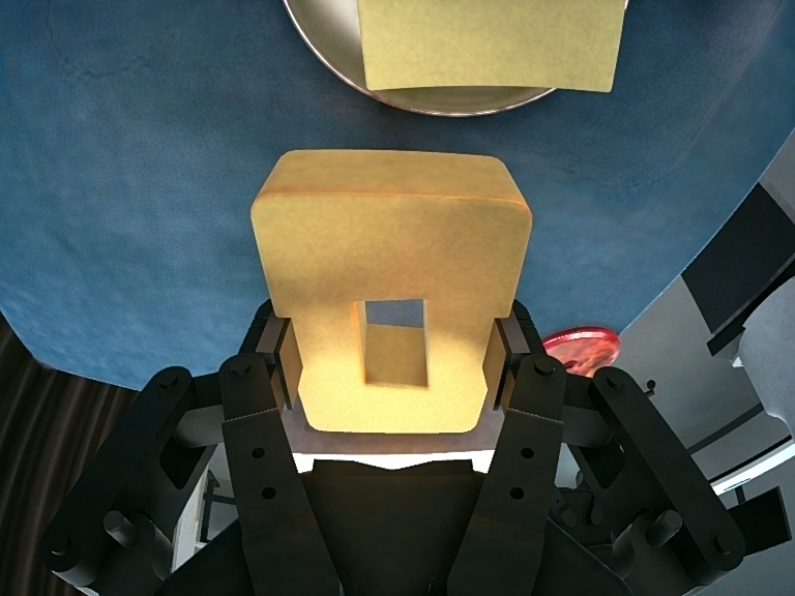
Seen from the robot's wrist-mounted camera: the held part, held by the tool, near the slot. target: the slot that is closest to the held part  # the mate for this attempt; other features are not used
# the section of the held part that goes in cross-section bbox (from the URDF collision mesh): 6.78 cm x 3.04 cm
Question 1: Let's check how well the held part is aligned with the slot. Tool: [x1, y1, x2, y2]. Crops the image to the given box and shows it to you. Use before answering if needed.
[160, 100, 640, 580]
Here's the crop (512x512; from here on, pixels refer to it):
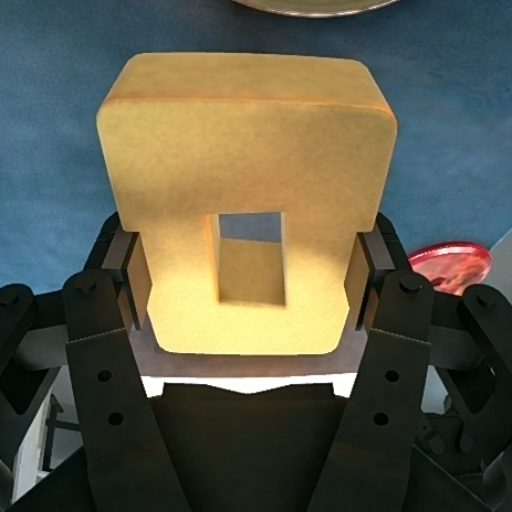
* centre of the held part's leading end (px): [246, 323]
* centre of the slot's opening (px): [240, 316]
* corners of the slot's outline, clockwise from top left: [161, 283], [322, 279], [330, 350], [153, 353]
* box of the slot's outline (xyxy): [153, 279, 330, 353]
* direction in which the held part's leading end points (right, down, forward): [-0.04, 0.74, 0.67]
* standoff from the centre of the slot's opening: 5 mm
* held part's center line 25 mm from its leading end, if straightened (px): [242, 292]
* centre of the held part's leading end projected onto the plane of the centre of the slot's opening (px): [247, 328]
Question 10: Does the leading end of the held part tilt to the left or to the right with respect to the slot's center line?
left
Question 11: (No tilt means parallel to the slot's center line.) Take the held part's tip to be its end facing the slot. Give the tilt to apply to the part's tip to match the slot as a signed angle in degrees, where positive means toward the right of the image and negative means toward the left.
+5°
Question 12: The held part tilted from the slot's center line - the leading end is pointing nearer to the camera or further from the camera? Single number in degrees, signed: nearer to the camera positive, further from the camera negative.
7
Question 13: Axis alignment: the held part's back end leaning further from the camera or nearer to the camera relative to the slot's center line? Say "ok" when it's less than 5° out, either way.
further
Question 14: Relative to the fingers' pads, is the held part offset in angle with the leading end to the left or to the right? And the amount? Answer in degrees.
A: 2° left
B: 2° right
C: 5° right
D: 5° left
A
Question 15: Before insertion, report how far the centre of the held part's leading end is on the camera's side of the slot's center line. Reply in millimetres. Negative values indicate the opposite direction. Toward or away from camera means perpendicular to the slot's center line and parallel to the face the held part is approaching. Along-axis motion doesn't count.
5
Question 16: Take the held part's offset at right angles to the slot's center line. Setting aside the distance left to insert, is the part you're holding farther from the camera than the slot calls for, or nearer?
Nearer
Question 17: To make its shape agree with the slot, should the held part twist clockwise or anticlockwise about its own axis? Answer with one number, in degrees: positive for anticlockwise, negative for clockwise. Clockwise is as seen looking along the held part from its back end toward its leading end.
0
